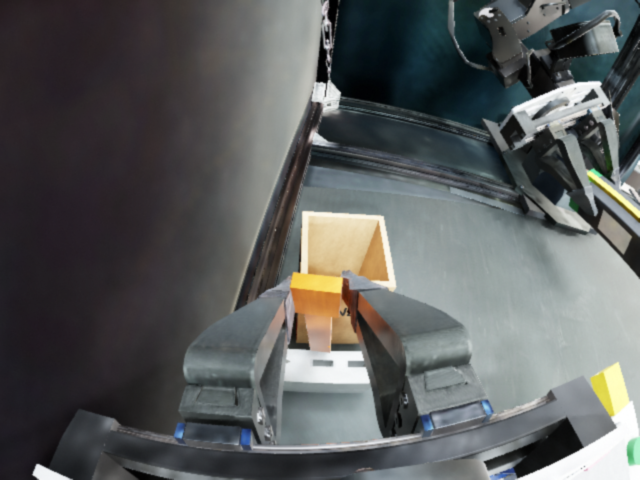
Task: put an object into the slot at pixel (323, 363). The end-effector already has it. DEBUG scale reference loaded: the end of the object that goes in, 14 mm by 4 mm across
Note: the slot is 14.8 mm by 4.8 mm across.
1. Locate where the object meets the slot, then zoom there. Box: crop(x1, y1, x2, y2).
crop(250, 300, 350, 400)
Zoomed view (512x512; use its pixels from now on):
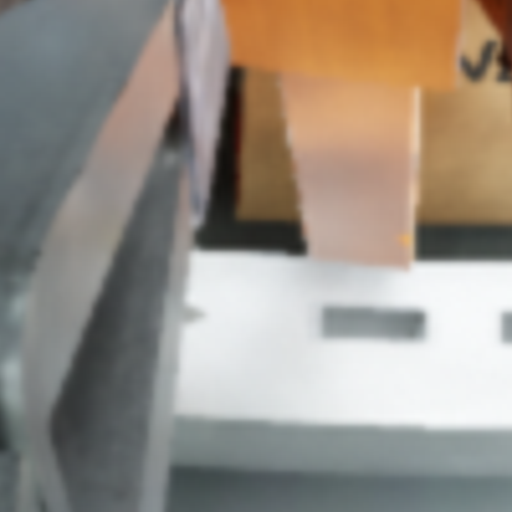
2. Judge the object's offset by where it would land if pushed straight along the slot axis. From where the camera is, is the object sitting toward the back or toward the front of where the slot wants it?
back
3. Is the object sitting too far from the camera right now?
Yes
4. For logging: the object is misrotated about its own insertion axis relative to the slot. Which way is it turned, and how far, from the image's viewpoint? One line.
clockwise 7 degrees
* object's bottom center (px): (361, 252)
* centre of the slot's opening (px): (374, 324)
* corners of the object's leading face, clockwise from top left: (313, 232), (413, 244), (410, 271), (308, 259)
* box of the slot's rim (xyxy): [319, 305, 427, 342]
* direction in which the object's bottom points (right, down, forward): [0.02, 0.62, 0.78]
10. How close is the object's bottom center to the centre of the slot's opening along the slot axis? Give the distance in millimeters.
Hard to tell at this size: roughly 1 to 24 mm. A closer look would help.
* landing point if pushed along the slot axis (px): (358, 259)
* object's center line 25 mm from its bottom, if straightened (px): (380, 194)
